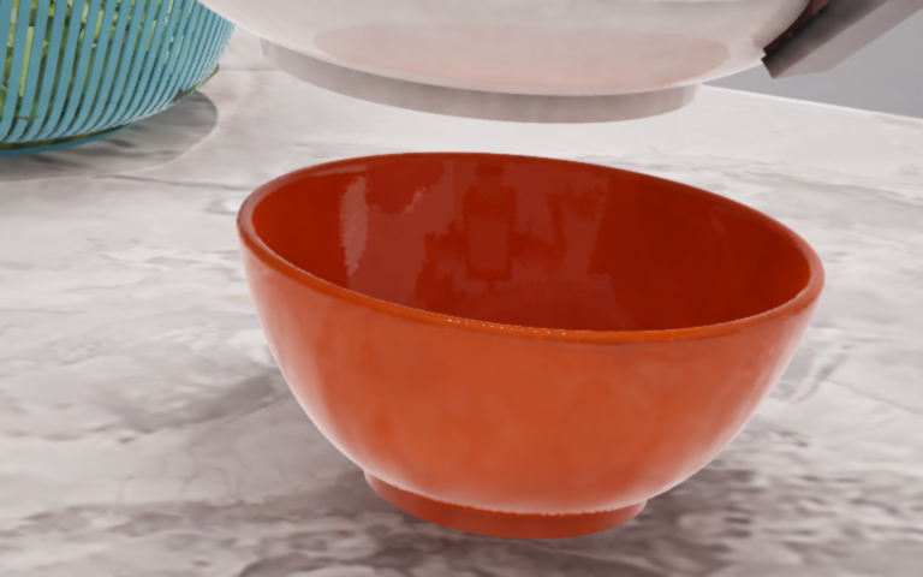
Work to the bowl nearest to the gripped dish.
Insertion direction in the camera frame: [-0.09, 0.94, 0.32]
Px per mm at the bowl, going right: 5.1
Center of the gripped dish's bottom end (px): [480, 63]
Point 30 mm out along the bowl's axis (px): [547, 84]
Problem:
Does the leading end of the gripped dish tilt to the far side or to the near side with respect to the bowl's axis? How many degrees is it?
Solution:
0°
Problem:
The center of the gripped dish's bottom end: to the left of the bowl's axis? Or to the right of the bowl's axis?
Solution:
Left
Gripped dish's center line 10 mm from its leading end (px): [485, 14]
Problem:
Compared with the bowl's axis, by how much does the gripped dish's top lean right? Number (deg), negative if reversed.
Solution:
0
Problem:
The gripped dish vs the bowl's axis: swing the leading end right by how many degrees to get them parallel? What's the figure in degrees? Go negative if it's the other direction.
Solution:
0
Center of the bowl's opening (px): [531, 233]
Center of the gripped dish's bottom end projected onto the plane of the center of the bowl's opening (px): [467, 202]
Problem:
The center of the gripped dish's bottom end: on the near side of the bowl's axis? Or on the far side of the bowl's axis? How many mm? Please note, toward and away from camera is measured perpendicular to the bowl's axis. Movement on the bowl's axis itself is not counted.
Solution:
Far side, 17 mm
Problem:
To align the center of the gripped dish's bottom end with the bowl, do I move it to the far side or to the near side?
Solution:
Near side
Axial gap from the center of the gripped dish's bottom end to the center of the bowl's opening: 29 mm
